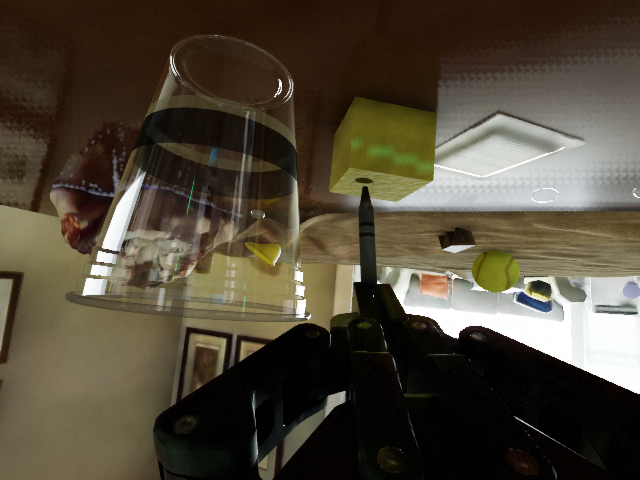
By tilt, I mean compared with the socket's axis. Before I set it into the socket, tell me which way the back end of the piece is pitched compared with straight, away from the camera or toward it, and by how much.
Toward the camera by 8°
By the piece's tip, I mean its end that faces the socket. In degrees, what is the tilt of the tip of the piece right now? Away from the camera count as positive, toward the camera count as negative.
+8°
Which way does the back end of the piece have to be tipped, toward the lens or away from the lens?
Away from the lens
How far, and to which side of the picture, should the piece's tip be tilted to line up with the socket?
6° to the right
